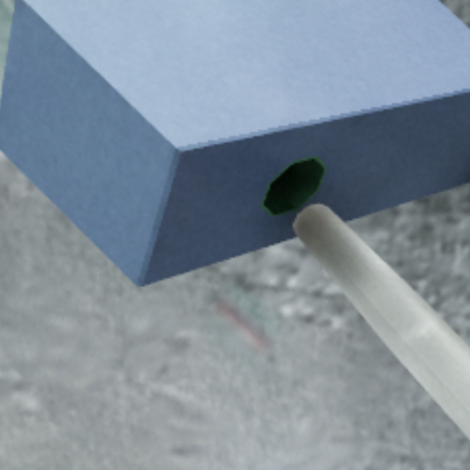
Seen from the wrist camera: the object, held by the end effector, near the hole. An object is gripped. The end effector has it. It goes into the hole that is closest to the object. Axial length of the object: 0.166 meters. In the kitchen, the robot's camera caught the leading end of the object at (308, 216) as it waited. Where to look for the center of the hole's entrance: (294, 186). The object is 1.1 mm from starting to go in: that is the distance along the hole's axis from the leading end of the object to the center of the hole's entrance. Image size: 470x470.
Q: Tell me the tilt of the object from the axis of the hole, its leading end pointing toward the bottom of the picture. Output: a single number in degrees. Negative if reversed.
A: -3
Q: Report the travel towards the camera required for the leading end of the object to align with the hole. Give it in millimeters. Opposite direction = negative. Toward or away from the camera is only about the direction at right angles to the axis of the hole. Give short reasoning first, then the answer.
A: Leading end at (308, 216), hole at (294, 186)
Gap along the axis ≈ 1.1 mm
Pushed straight in, it lands at (304, 212)
Its miss has a component of 25.3 px further from the camera
Scale that way ≈ 3.08 px/mm
Offset = 25.3 / 3.08 = 8.2 mm
Final answer: 8.2
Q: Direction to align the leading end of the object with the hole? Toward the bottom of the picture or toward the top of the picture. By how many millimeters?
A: 1.9 mm up
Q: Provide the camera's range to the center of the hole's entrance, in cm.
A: 18.3 cm
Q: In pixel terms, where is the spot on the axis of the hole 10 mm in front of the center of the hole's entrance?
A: (337, 227)
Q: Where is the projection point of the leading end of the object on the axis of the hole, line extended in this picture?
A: (299, 191)
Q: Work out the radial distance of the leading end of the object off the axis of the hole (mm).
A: 8.4
